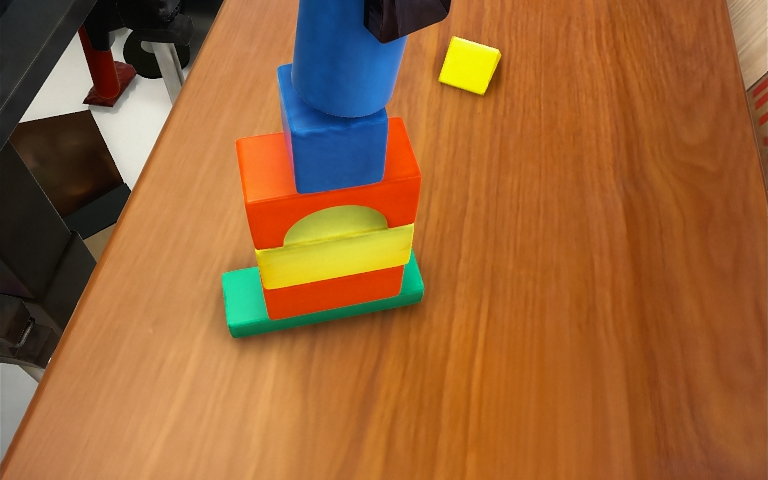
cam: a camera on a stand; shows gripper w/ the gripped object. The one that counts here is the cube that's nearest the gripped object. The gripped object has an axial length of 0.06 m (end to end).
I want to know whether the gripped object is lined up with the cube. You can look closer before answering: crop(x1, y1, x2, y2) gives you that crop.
crop(250, 0, 500, 250)
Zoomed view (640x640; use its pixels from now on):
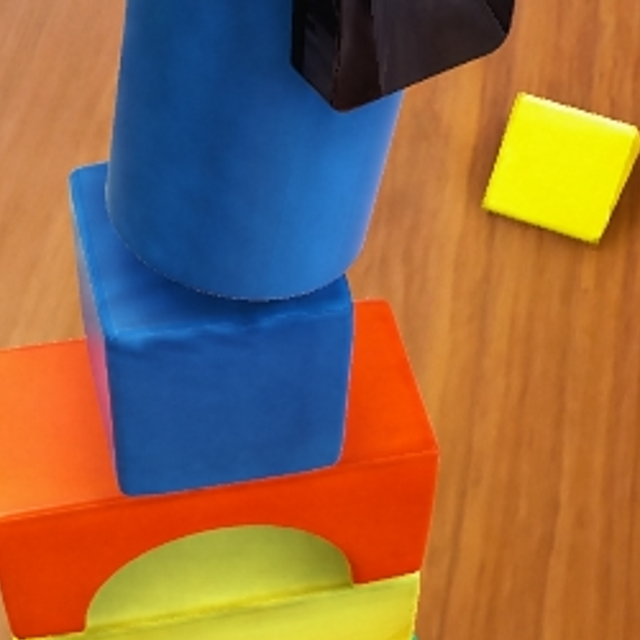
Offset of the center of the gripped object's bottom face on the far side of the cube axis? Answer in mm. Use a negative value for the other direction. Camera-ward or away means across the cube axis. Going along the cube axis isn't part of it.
-1
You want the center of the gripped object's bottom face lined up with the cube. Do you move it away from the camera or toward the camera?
Away
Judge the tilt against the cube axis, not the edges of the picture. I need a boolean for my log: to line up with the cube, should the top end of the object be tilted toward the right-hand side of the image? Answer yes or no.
no
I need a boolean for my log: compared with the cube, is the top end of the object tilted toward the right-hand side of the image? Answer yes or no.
yes
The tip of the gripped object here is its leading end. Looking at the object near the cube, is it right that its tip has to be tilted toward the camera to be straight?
No
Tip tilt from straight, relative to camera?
4° toward the camera.
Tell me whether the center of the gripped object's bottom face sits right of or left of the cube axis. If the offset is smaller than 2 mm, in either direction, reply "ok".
Right
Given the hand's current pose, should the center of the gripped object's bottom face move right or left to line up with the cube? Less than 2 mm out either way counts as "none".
Left
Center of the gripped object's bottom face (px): x=236, y=215
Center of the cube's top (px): x=207, y=231
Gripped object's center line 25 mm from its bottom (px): x=269, y=25
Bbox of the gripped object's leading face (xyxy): [105, 133, 364, 304]
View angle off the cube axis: 46°
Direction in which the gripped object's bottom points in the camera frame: [-0.19, 0.60, 0.78]
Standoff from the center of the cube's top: 4 mm
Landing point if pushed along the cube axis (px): x=236, y=239
